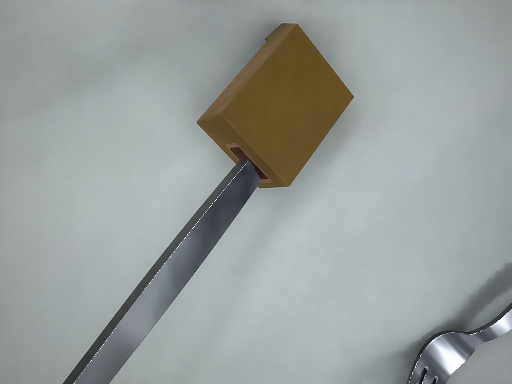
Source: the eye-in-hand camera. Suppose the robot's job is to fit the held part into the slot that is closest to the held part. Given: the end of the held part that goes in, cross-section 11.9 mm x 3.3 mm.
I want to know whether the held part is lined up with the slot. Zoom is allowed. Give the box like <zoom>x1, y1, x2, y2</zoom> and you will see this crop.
<zoom>130, 50, 350, 270</zoom>
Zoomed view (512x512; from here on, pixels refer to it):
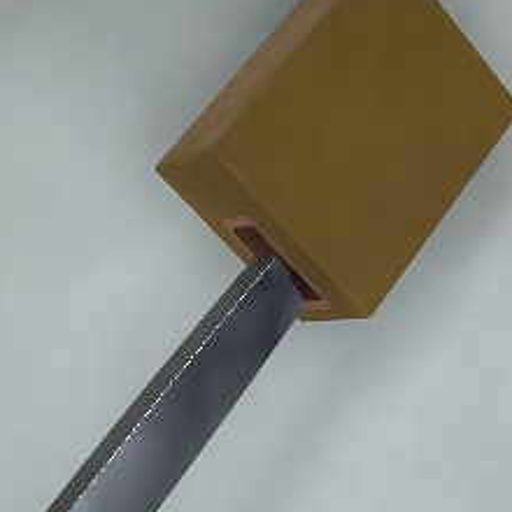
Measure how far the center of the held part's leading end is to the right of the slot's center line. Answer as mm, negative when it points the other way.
1.8
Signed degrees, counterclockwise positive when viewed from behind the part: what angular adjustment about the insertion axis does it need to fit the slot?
+23.6
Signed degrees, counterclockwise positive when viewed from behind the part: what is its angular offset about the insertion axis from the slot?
-23.6
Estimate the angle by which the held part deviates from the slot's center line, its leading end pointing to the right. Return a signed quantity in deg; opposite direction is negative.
0.0
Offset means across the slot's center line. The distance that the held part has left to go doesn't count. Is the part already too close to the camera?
Yes
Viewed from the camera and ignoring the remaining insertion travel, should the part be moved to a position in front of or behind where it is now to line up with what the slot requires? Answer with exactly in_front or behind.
behind
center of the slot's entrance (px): (276, 264)
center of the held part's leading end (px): (283, 277)
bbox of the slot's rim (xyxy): [229, 224, 323, 301]
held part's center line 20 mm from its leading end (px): (193, 394)
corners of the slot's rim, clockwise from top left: (229, 229), (252, 224), (323, 299), (299, 301)
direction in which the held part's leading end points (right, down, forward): [0.56, -0.74, 0.37]
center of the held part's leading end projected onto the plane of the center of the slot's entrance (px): (305, 248)
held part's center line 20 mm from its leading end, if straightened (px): (192, 394)
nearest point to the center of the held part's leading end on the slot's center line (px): (255, 291)
